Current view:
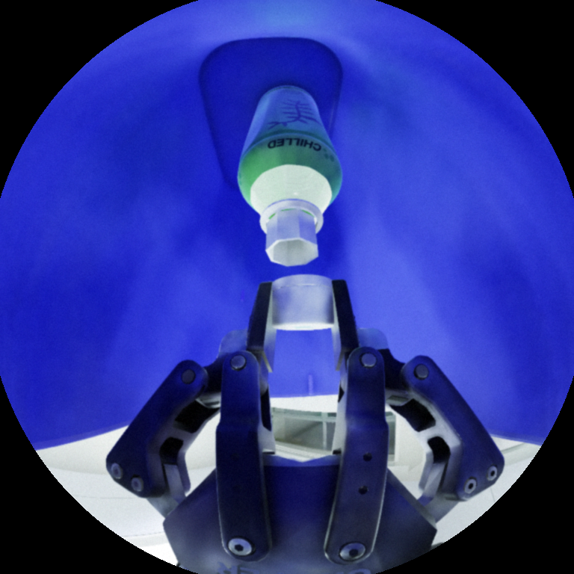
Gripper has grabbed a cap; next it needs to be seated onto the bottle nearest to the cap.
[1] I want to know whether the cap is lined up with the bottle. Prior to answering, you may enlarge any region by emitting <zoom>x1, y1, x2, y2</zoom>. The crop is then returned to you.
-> <zoom>230, 210, 360, 340</zoom>
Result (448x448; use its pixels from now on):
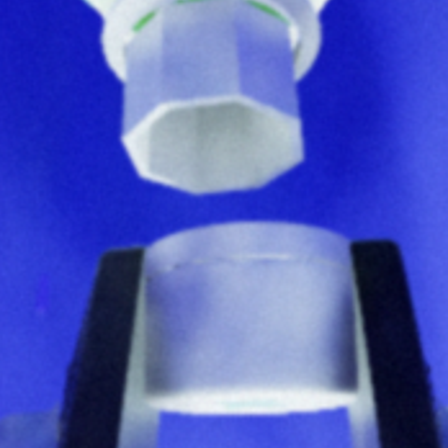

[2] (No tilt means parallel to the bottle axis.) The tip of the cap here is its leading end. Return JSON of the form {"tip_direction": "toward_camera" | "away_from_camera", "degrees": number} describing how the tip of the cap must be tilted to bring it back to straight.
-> {"tip_direction": "away_from_camera", "degrees": 6}

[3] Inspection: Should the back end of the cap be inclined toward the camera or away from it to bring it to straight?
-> The back end should be inclined 6° toward the camera.

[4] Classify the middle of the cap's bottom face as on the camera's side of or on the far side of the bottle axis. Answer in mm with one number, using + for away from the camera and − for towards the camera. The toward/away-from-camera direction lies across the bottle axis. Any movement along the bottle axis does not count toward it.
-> +10.8

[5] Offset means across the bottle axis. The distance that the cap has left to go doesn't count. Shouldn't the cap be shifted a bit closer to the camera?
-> Yes

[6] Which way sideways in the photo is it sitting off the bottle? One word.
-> right

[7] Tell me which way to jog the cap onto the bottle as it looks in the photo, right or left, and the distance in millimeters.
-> Left, 4.0 millimeters
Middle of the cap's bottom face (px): (249, 256)
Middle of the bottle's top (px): (215, 149)
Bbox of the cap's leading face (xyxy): [143, 217, 354, 285]
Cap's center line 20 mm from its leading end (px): (253, 399)
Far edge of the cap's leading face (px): (249, 285)
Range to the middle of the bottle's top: 9.6 cm
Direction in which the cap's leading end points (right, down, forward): [-0.01, -0.95, 0.30]
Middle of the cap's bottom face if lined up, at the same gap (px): (218, 222)
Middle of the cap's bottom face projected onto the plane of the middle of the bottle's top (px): (246, 188)
